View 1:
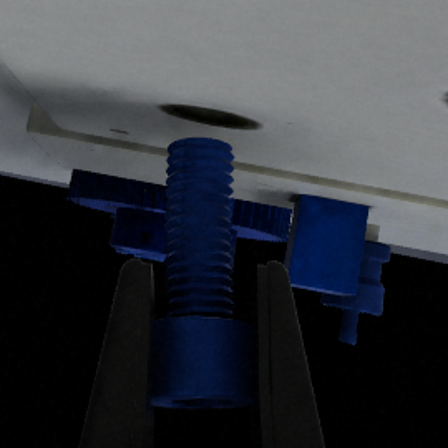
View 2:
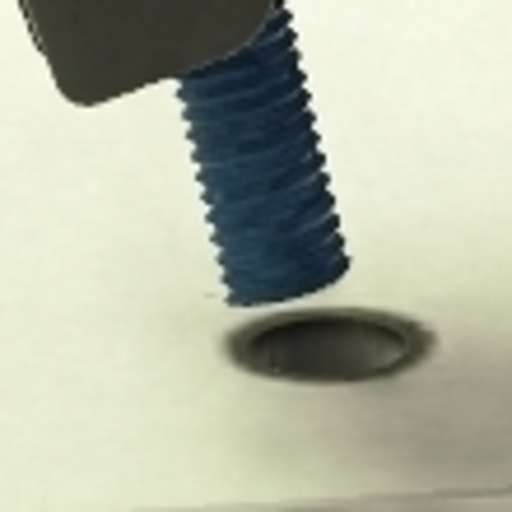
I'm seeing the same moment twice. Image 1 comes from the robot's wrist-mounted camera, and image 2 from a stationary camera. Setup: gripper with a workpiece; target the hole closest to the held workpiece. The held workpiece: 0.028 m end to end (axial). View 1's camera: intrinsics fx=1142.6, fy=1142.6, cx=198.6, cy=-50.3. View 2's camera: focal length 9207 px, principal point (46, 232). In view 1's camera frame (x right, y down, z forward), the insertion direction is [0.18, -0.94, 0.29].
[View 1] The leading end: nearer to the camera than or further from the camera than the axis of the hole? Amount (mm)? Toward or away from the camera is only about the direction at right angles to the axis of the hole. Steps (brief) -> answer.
View 1: leading end at (200, 147), hole at (210, 117)
View 2: leading end at (289, 287), hole at (328, 345)
Let g be the gap along the axis, d the offset away from view 1's camera, and s the offset to the right in view 1
s ≈ -0.5 mm
In view 1 it looks 3.7 mm out along the axis: 0.99 g + 0.15 d = 3.7
In view 2 it looks -2.3 mm across the axis (right is positive): 0.99 d - 0.11 s = -2.3
Solving: g = 4.1 mm, d = -2.4 mm
So: 2.4 mm nearer
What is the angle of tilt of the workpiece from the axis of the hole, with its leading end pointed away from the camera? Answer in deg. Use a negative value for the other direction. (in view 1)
11
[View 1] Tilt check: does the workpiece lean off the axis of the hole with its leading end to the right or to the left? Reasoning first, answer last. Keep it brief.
Leading end at (200, 147)
20 mm back along its center line: (201, 324)
If it were straight, that would be at (168, 324)
The difference has a component of 32.0 px to the right
At about 9.05 px/mm, that's 32.0 / 9.05 = 3.5 mm
Its rear end leans asin(3.5 / 20) = 10° that way, so its leading end points to the left
So: left
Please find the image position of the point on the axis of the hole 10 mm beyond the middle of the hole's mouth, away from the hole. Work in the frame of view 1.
(195, 200)
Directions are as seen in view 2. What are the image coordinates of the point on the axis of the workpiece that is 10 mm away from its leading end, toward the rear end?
(253, 129)
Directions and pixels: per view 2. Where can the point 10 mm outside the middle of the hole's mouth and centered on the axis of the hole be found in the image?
(327, 191)
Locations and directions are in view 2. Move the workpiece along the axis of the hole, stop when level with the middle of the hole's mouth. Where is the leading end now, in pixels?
(290, 350)
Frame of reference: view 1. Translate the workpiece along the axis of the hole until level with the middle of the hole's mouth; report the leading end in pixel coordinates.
(206, 113)
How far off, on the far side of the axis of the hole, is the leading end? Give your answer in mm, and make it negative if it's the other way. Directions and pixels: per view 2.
-0.8
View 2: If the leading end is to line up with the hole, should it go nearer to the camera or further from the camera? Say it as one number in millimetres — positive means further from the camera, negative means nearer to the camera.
0.8
